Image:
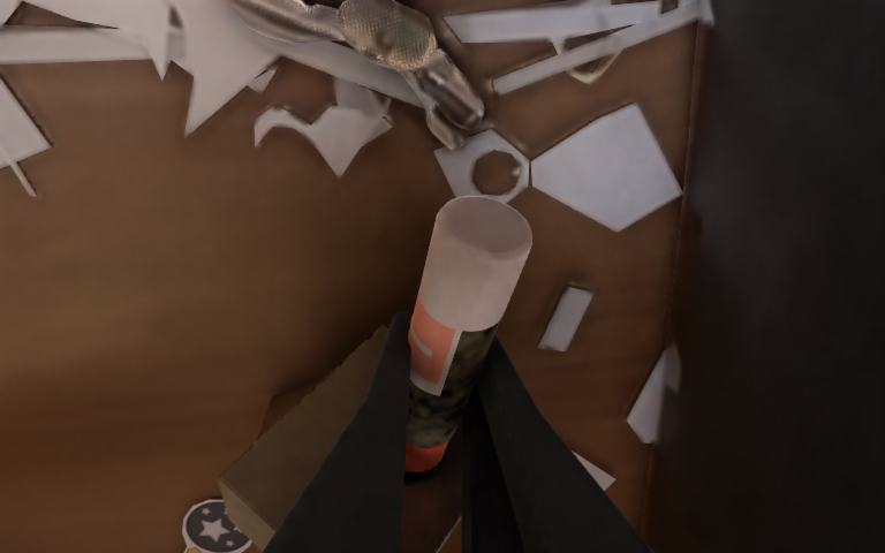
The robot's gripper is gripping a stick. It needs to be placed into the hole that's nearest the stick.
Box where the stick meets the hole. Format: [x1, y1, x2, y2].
[270, 250, 550, 530]
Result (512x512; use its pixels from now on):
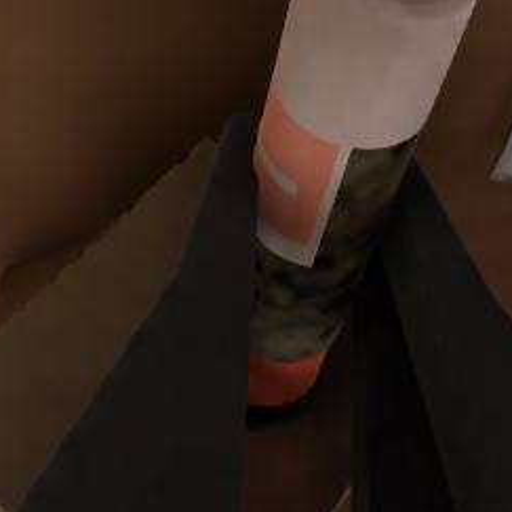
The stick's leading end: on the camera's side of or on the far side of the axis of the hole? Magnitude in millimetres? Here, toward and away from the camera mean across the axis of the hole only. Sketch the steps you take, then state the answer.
Leading end at [265, 357], hole at [252, 360]
Gap along the axis ≈ 3.1 mm
Pushed straight in, it lands at [262, 366]
Its miss has a component of 1.6 px towards the camera
Scale that way ≈ 6.01 px/mm
Offset = 1.6 / 6.01 = 0.3 mm
=> Camera's side, 0.3 mm
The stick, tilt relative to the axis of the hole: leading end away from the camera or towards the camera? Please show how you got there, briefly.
If it were straight, the stick would be seen about 26° from end-on
It's seen about 30° from end-on
Its tail end leans 30 - 26 = 4° away from the camera, so its leading end points towards the camera
=> Towards
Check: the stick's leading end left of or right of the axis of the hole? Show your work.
Leading end at [265, 357], hole at [252, 360]
Gap along the axis ≈ 3.1 mm
Pushed straight in, it lands at [262, 366]
Its miss has a component of 11.2 px right
Scale that way ≈ 6.37 px/mm
Offset = 11.2 / 6.37 = 1.8 mm
=> Right
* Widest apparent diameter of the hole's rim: 129 px
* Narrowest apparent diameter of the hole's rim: 121 px
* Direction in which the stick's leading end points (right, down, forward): [-0.19, 0.70, 0.69]
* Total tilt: 4°
